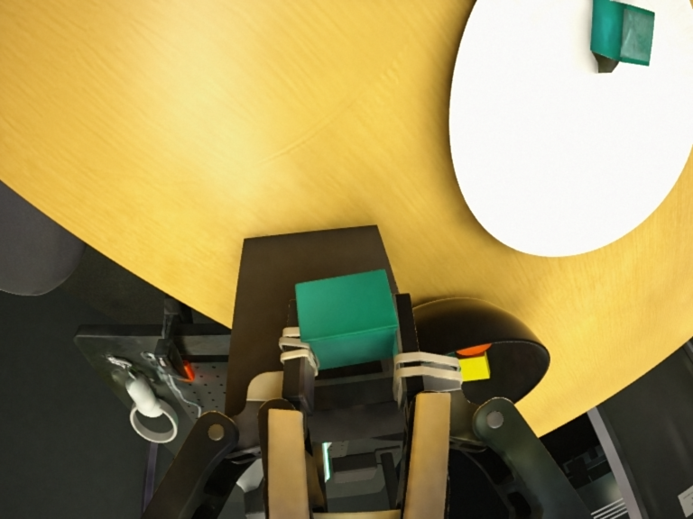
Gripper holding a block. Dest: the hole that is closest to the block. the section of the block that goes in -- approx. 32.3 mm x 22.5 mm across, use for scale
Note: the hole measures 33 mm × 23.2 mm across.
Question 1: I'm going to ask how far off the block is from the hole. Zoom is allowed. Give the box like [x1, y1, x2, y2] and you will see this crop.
[220, 200, 430, 410]
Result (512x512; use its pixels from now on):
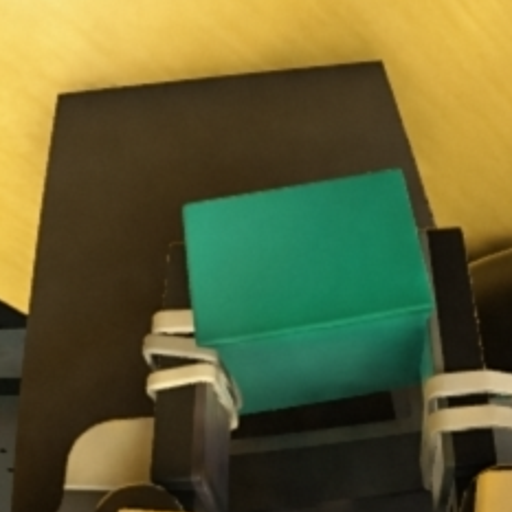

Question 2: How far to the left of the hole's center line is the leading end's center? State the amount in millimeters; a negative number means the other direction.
-1.9

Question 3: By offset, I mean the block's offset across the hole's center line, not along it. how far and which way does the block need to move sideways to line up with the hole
1.9 mm left

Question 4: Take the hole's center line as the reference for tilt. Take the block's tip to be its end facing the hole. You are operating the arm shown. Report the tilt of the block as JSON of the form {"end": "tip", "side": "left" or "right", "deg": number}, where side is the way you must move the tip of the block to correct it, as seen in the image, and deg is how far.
{"end": "tip", "side": "left", "deg": 3}

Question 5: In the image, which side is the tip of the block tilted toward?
Right

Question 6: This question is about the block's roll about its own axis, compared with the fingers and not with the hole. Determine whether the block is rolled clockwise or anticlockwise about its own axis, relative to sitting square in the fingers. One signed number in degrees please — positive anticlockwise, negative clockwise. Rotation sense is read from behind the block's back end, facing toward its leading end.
6

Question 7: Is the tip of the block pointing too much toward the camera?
No

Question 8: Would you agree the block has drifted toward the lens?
No

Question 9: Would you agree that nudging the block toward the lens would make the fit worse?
No

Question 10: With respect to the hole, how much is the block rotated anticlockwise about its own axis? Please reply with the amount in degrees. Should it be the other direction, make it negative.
0

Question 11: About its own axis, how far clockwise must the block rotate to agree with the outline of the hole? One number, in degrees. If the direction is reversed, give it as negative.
0
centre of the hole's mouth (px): [308, 373]
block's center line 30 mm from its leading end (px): [304, 266]
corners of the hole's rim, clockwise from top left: [211, 331], [388, 311], [413, 417], [219, 441]
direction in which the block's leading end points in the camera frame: [0.08, 0.55, 0.83]
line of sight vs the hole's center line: 33°
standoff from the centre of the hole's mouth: 6.9 mm
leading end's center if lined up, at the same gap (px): [307, 351]
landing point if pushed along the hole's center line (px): [319, 362]
